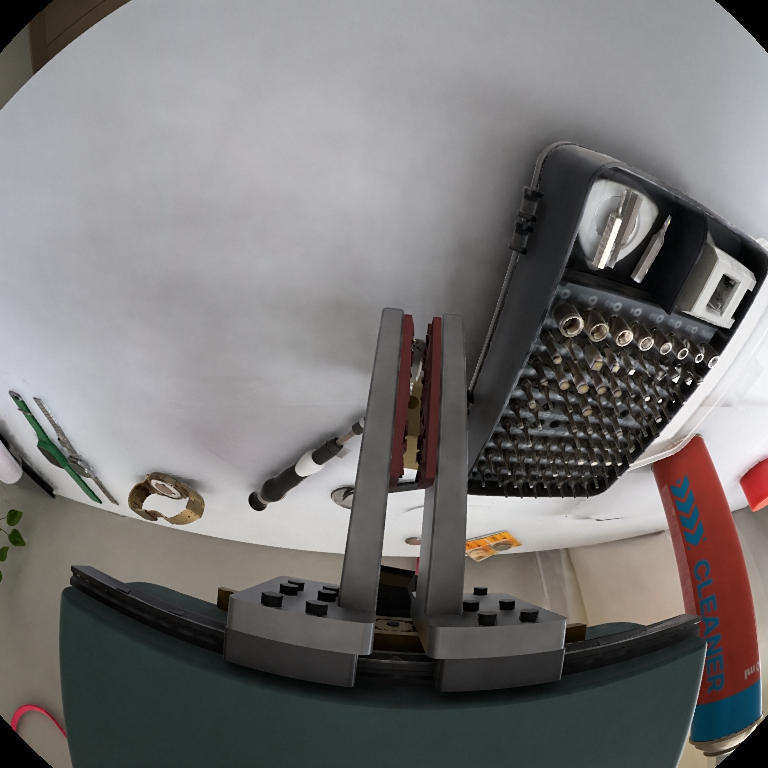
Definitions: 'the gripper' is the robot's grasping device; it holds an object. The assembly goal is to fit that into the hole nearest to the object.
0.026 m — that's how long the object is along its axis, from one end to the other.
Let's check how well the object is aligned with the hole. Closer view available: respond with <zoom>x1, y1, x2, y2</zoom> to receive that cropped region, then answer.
<zoom>360, 320, 470, 430</zoom>
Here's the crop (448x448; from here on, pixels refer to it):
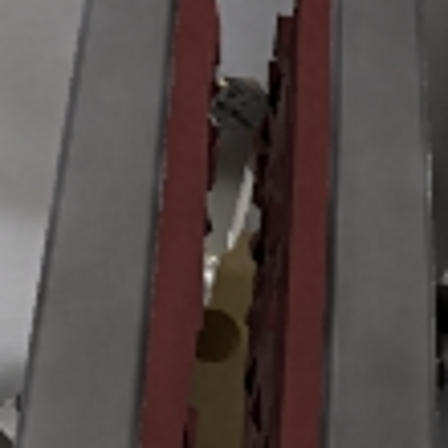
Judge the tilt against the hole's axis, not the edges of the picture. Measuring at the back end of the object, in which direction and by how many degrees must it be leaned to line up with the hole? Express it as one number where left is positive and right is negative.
-3°
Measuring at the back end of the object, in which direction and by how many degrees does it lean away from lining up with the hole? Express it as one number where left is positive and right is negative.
+3°
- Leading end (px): [197, 289]
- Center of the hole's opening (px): [210, 335]
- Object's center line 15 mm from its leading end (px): [219, 189]
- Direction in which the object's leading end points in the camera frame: [-0.05, 0.50, 0.87]
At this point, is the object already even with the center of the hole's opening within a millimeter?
No
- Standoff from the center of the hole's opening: 7.6 mm
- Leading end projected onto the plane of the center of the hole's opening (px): [183, 331]
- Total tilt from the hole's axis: 3 deg
